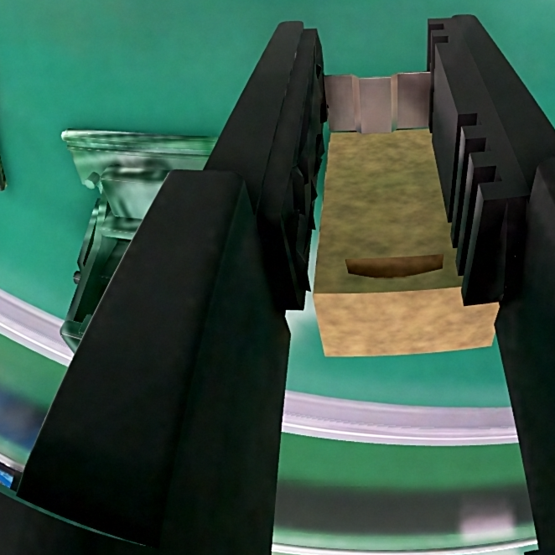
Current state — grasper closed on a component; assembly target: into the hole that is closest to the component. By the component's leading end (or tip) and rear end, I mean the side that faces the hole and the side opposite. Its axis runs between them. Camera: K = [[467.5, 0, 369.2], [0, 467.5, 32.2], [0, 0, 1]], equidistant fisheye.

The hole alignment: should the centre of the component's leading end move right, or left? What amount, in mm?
Right, 1.9 mm
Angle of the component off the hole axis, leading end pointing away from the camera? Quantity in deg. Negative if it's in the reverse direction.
8
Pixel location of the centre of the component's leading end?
x=381, y=127
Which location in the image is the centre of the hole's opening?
x=395, y=267
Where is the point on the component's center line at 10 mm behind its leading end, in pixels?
x=379, y=73
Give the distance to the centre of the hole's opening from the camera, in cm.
9.5 cm
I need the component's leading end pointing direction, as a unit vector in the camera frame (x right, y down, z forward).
[0.03, 0.89, 0.46]
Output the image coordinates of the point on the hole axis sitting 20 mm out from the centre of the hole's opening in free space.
x=394, y=190
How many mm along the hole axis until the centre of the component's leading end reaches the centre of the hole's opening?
33.1 mm
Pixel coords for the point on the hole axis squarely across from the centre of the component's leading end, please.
x=393, y=126
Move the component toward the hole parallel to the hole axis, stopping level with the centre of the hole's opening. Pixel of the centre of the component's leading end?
x=385, y=268
